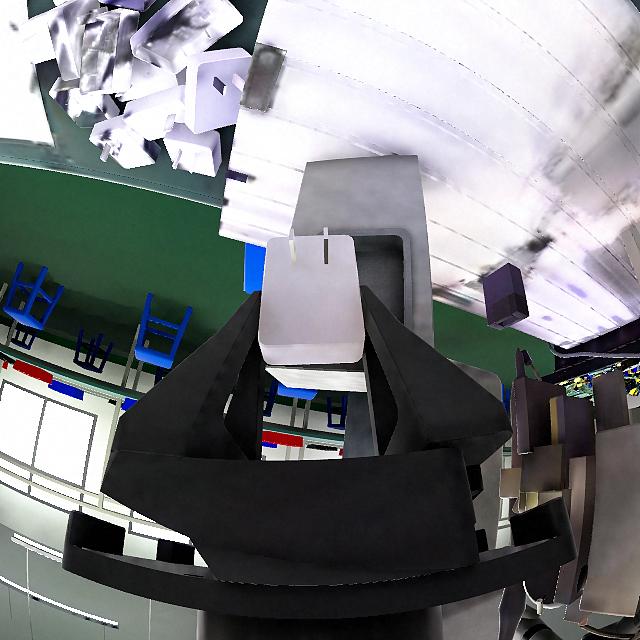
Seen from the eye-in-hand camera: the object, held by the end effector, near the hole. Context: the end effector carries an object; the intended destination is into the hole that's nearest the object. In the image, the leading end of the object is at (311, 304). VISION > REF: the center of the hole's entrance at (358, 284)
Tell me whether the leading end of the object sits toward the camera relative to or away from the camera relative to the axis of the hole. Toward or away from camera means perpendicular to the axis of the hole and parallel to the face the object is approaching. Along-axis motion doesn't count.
Toward
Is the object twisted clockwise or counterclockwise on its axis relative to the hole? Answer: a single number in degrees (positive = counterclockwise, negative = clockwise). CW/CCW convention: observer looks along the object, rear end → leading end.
+9
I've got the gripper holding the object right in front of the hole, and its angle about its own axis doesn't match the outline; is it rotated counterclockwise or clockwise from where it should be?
It's rotated 9° counterclockwise from where it should be.
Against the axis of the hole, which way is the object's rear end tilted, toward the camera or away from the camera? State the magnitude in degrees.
Away, 2°
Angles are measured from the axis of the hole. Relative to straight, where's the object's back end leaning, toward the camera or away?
It's leaning away from the camera.
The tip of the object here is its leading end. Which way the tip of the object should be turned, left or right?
It should be turned to the right.
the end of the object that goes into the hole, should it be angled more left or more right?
right
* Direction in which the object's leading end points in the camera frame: [0.02, 0.53, 0.85]
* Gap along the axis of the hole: 11 mm
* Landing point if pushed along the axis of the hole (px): (317, 316)
